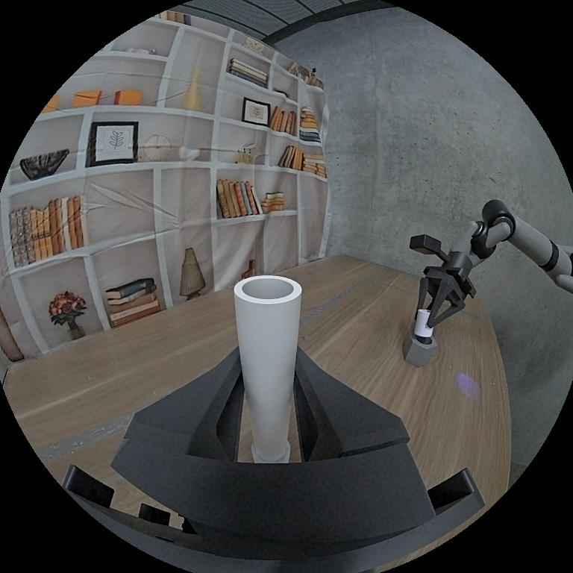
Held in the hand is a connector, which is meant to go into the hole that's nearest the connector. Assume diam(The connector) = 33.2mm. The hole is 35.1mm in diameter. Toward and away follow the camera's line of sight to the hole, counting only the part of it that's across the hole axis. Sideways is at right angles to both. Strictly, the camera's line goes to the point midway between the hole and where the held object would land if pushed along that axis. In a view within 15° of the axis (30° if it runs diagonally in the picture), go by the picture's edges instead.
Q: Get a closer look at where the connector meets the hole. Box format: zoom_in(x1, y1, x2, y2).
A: zoom_in(360, 270, 460, 370)
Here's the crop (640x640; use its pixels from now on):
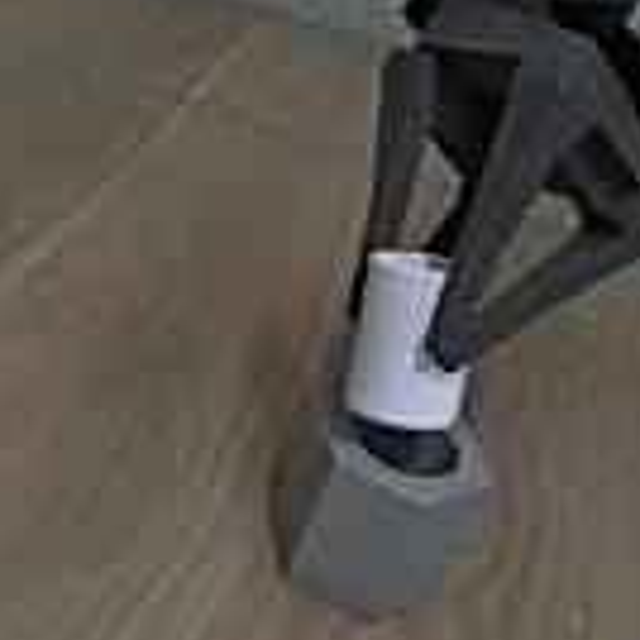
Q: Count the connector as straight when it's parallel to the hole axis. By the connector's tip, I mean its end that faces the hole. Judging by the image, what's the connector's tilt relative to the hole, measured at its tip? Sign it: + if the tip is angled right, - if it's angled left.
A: 11°
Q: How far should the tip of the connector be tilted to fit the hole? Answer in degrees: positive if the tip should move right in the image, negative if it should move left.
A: -11°
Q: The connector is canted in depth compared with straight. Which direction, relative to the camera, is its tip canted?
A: Toward the camera
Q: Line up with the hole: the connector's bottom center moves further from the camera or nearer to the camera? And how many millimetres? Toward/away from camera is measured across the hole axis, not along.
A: Can't tell exactly from this view: probably between 4 mm nearer and 8 mm further. A closer look or another angle would help.
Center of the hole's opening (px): (405, 440)
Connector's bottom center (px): (399, 413)
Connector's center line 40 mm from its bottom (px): (426, 270)
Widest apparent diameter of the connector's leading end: 112 px
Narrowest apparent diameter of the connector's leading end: 30 px
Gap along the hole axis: 11 mm
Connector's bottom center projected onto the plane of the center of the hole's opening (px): (386, 444)
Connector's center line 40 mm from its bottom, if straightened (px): (448, 287)
